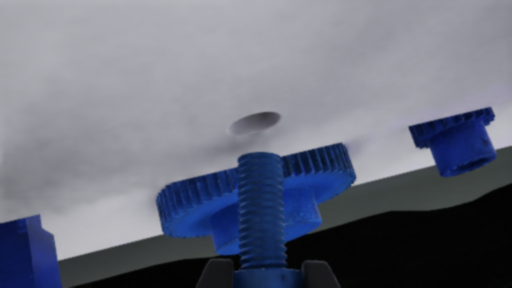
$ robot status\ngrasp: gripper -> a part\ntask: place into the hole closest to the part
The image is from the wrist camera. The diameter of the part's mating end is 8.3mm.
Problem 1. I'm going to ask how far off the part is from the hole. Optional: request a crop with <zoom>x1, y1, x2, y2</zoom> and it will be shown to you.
<zoom>160, 8, 440, 288</zoom>
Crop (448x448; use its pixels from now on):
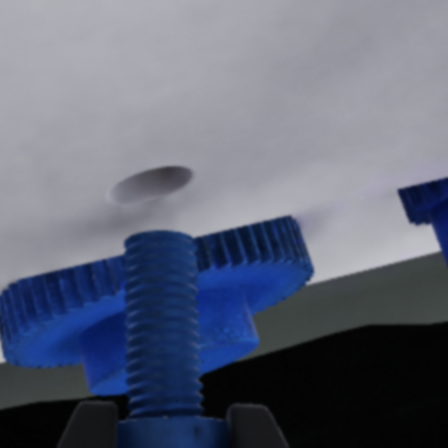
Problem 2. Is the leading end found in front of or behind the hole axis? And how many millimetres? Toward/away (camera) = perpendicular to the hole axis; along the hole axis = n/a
behind, 6 mm
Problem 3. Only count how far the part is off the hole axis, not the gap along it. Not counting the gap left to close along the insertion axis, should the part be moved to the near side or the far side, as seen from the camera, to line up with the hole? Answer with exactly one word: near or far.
near
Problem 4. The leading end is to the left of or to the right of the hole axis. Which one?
left
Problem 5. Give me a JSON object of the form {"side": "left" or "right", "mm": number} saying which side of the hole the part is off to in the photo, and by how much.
{"side": "left", "mm": 1}
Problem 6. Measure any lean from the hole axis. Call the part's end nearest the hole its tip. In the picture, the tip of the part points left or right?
right
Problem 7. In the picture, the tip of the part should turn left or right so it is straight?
left
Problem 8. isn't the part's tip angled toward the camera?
no
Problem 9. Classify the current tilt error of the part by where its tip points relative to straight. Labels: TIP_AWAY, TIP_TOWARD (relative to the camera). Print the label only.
TIP_AWAY
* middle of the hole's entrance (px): [150, 187]
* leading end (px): [160, 241]
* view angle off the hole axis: 70°
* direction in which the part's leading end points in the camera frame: [-0.03, -0.94, 0.33]
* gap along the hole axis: 4 mm
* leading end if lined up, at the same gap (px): [161, 223]
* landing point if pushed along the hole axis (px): [150, 207]
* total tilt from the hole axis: 14°
